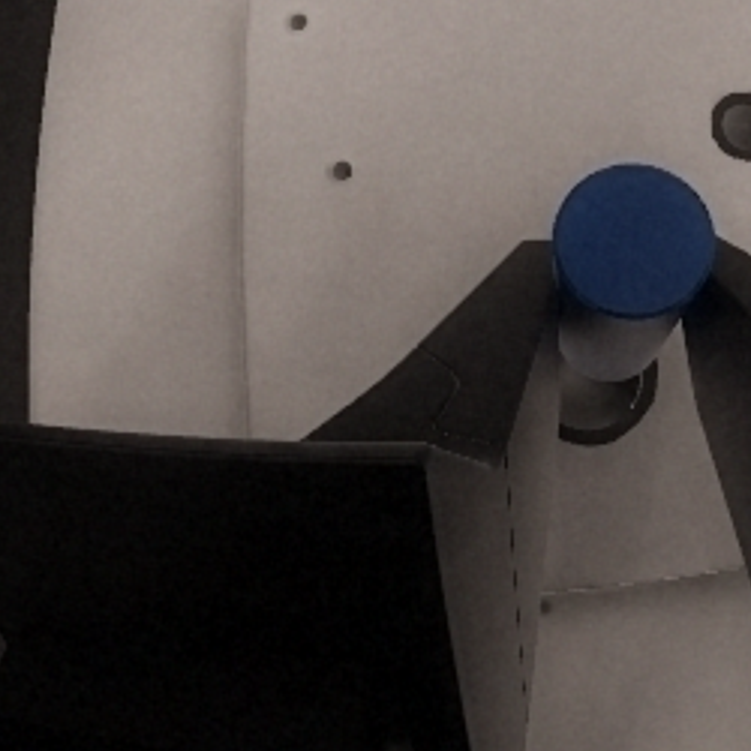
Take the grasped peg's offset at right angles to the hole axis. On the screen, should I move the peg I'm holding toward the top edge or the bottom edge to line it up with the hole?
bottom
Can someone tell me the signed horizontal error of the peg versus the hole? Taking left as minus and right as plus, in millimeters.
+3.3 mm
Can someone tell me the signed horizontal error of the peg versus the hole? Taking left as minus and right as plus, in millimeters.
+3.3 mm
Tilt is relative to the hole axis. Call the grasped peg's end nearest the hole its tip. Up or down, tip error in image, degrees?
Down 2°
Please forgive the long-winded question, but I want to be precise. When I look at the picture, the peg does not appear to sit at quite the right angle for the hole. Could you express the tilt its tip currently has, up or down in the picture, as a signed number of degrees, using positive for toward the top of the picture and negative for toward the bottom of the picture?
-2°
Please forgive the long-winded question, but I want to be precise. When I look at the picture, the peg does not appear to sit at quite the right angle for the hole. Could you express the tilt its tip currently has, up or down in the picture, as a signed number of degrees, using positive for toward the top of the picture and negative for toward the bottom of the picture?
-2°
